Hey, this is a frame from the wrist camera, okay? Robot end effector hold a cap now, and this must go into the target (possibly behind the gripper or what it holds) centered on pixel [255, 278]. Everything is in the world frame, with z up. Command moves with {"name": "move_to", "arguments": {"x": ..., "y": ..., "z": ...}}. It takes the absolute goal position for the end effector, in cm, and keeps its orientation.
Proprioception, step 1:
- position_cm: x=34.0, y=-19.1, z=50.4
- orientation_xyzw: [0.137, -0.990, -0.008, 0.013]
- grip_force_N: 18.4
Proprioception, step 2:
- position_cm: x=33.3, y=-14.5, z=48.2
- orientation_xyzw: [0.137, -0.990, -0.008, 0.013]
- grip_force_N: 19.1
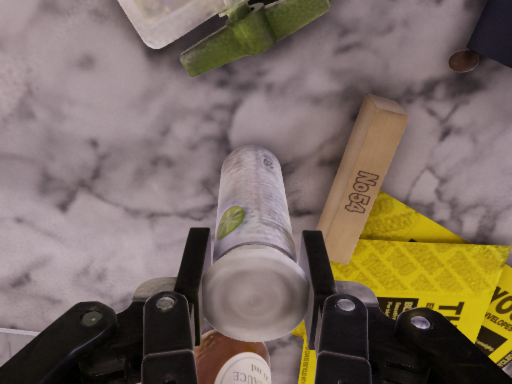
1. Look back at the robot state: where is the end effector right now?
x=33.3, y=-14.5, z=48.2
